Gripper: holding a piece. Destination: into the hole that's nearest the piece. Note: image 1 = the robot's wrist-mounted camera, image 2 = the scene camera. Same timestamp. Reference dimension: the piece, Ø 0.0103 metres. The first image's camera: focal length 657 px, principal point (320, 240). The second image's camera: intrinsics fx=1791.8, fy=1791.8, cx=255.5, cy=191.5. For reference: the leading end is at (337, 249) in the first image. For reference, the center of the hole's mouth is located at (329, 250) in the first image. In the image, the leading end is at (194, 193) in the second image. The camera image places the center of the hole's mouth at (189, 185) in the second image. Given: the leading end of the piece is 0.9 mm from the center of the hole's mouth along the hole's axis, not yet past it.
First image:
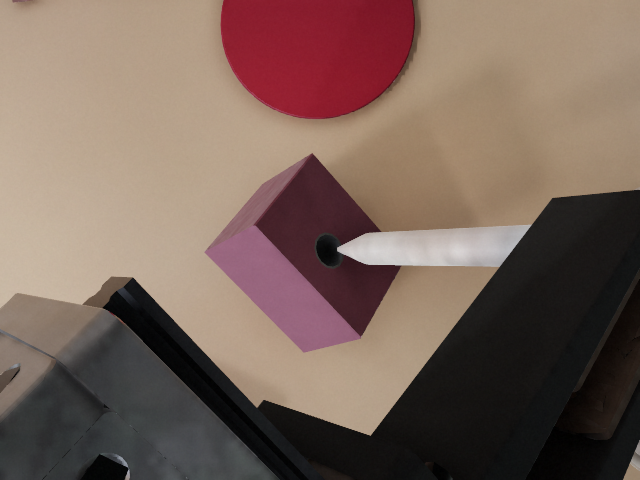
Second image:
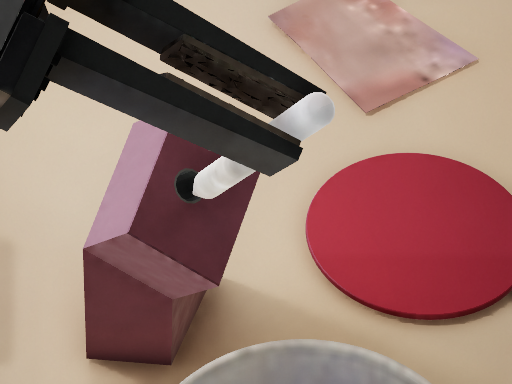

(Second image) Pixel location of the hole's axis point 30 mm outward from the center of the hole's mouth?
(234, 168)
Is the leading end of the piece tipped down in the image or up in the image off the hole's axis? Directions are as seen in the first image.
up
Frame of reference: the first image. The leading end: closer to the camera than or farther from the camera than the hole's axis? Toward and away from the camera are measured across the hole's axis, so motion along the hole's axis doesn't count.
farther
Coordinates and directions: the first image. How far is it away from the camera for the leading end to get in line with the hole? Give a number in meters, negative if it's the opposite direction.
-0.0030
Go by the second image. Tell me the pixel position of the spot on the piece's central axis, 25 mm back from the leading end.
(214, 179)
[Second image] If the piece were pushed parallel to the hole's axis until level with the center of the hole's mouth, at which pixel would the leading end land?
(193, 193)
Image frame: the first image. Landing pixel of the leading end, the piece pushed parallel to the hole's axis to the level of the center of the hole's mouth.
(336, 250)
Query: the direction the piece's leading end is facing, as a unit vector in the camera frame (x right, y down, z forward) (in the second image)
[-0.30, 0.19, 0.93]
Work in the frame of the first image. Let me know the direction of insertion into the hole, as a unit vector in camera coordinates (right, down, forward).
[-0.61, 0.27, 0.75]
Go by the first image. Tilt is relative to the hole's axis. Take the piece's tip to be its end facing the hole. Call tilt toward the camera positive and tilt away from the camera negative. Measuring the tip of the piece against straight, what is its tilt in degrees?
-9°
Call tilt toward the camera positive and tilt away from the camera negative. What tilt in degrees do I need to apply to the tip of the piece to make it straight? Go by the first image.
+9°
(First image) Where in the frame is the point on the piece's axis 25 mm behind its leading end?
(384, 248)
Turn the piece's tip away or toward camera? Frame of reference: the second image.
toward
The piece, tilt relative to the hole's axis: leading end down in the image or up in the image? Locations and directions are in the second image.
down
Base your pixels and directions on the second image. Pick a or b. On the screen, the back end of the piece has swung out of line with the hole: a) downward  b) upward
b
